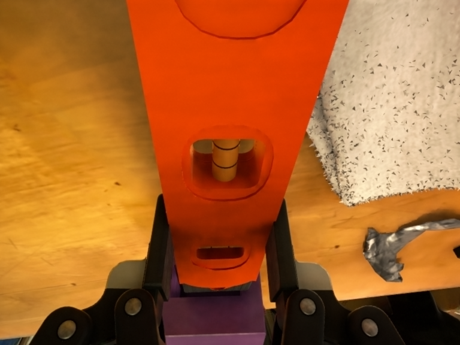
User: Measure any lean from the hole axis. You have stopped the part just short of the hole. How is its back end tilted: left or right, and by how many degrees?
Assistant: Right, 3.2°
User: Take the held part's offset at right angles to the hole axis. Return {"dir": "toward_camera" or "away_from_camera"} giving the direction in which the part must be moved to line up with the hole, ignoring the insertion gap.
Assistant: {"dir": "away_from_camera"}
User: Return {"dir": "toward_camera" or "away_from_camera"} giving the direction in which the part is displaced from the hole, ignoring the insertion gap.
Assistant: {"dir": "toward_camera"}
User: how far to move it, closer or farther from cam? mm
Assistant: farther, 5 mm
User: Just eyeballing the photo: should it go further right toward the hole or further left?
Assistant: It should go further left.
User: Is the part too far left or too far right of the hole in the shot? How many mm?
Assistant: Right, 6 mm
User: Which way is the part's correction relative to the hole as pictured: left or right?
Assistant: Left
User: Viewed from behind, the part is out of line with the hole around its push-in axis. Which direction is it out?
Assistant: Counterclockwise
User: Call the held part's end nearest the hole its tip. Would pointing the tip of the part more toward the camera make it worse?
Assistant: No
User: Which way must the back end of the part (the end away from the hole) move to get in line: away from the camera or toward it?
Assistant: Away from the camera
